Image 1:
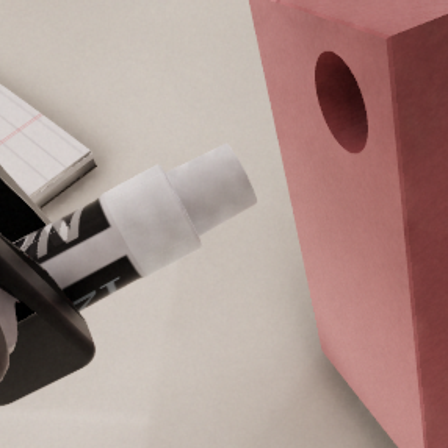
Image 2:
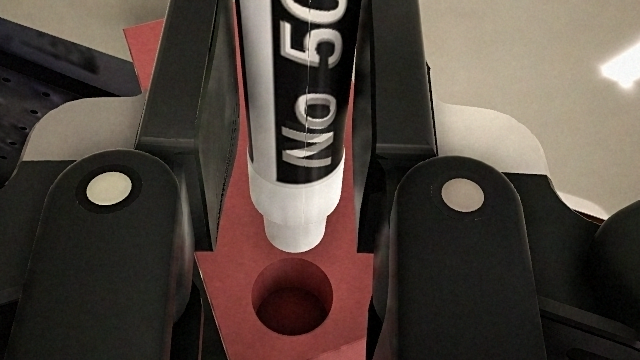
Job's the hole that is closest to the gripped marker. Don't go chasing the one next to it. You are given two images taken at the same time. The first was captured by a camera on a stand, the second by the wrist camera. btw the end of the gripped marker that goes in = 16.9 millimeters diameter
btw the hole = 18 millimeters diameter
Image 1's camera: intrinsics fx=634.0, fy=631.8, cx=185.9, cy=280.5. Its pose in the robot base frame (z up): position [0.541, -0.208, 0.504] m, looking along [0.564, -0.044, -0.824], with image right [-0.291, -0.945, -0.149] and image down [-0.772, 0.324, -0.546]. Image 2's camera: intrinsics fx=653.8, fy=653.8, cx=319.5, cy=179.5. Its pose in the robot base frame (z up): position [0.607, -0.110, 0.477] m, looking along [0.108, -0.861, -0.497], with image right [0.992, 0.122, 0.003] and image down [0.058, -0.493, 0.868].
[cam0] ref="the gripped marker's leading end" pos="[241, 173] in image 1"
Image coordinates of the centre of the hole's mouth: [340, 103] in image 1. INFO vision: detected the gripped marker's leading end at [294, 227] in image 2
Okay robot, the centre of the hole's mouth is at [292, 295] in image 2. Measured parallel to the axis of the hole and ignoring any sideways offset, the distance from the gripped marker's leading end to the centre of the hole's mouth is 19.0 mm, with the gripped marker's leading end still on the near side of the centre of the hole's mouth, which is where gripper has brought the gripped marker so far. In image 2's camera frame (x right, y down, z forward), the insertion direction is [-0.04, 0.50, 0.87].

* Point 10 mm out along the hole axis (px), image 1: [287, 124]
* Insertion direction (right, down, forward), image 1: [0.92, -0.38, 0.09]
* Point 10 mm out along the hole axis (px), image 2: [292, 278]
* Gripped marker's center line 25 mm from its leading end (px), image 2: [296, 144]
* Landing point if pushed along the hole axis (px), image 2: [293, 263]
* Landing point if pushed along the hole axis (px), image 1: [337, 135]
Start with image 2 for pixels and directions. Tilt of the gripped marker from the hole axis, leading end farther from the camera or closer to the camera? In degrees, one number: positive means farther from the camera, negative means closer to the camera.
-9
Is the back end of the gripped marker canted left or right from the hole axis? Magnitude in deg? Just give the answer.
0°
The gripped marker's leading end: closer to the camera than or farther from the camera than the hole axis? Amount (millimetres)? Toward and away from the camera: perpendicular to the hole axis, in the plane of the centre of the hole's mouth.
8 mm farther
